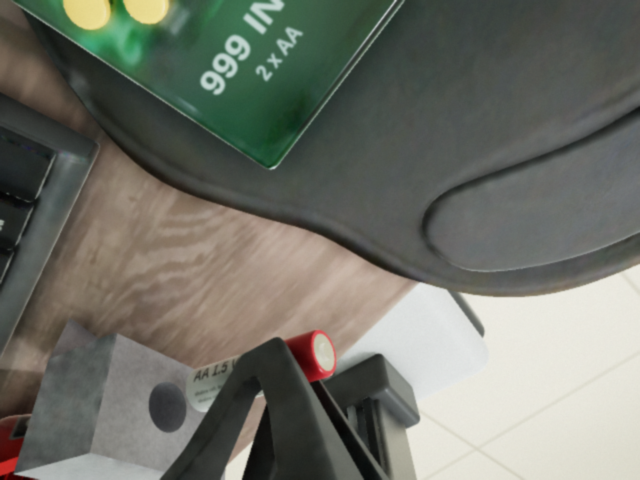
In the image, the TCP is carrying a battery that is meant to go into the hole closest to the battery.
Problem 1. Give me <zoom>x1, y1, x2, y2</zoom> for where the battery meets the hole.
<zoom>100, 200, 380, 480</zoom>
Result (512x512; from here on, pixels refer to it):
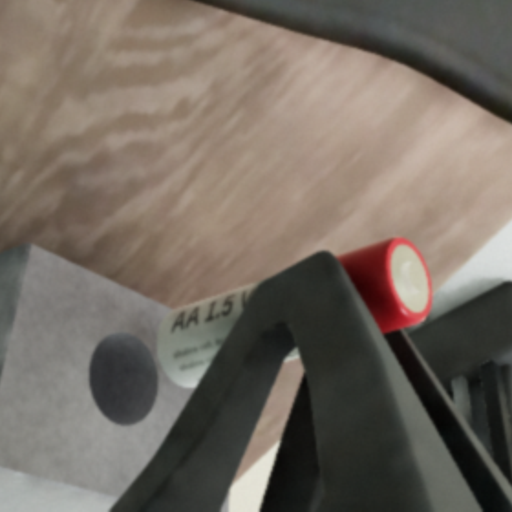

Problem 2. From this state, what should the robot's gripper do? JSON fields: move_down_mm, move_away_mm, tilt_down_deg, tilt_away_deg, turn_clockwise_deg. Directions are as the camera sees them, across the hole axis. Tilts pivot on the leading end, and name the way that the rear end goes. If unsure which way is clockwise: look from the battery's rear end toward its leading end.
{"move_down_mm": 2.0, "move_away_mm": -6.7, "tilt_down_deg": 0, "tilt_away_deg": 1, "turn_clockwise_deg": 0}

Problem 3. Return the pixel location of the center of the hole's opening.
(124, 378)

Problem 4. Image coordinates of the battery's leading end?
(183, 348)

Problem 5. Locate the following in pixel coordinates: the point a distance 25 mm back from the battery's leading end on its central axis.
(292, 314)

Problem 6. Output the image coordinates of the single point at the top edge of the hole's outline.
(114, 332)

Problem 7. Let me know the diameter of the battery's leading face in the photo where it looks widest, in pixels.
80

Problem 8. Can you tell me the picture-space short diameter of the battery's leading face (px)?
55

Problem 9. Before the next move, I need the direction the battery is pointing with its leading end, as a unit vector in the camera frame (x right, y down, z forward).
[-0.83, 0.35, 0.43]

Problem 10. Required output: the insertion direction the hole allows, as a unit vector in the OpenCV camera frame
[-0.84, 0.35, 0.42]

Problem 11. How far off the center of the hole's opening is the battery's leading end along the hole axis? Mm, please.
8 mm

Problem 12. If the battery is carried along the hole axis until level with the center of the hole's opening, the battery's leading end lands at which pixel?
(148, 358)
